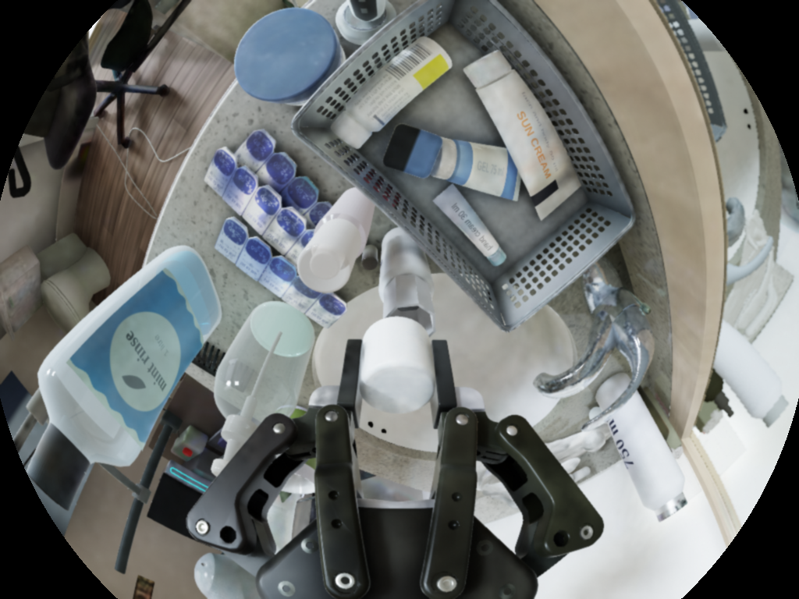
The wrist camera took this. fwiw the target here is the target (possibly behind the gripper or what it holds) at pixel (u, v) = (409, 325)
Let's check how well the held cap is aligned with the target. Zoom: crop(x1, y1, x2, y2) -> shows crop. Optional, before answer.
crop(340, 270, 500, 430)
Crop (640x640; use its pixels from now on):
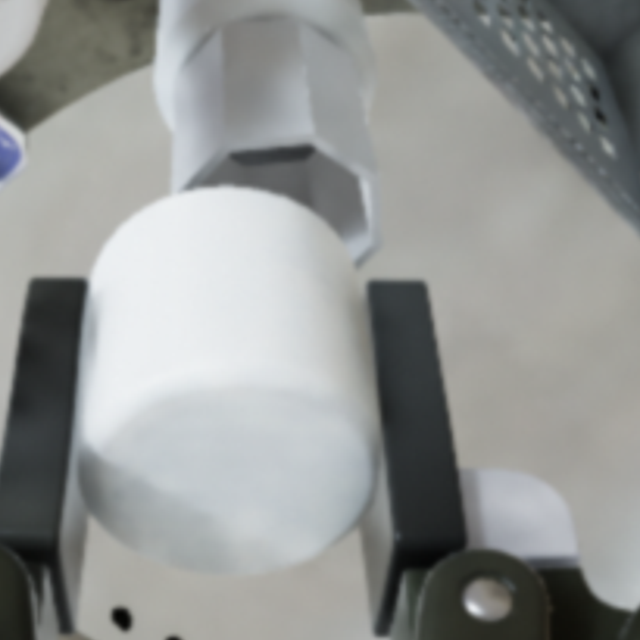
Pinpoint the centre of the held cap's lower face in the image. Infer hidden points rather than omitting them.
[224, 292]
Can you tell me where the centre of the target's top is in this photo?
[278, 224]
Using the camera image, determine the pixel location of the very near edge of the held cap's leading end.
[216, 180]
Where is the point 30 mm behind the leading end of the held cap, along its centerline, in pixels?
[229, 460]
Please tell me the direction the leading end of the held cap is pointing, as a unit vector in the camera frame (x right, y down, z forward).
[-0.03, -0.48, 0.88]
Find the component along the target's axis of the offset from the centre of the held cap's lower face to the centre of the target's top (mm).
6.8 mm
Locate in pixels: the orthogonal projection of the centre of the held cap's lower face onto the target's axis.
[281, 257]
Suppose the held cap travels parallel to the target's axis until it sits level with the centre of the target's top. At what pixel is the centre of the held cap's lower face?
[223, 259]
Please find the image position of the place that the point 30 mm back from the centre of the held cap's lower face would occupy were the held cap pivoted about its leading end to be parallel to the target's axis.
[227, 471]
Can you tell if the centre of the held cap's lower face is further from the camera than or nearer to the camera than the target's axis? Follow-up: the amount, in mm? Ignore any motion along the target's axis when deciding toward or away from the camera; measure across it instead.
Further, 5.3 mm
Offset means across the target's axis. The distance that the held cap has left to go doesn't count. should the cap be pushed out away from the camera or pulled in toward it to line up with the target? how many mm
pulled in toward the camera, 5.3 mm
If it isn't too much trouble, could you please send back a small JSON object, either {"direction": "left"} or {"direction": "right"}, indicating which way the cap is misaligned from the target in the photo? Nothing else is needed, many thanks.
{"direction": "left"}
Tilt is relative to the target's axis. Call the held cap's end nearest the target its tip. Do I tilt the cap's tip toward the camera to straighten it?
Yes.
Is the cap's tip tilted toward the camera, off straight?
No.
